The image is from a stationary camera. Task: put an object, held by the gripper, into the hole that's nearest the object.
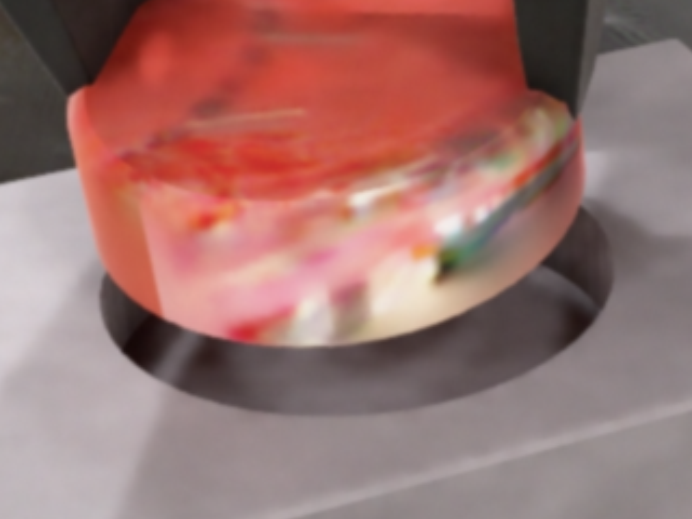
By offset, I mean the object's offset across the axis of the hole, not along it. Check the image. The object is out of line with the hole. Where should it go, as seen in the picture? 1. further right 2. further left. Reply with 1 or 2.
1
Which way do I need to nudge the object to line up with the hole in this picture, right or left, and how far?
Right, 1.2 mm
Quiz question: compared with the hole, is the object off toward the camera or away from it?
Away from it
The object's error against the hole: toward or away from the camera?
Away
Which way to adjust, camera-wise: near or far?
Near.
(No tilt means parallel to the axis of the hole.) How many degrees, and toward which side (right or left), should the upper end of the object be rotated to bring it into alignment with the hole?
3° to the right
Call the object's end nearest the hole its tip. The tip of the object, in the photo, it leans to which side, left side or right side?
right
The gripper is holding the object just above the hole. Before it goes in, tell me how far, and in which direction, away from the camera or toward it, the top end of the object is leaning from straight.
7 degrees, toward the camera
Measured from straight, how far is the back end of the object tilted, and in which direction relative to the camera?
7°, toward the camera
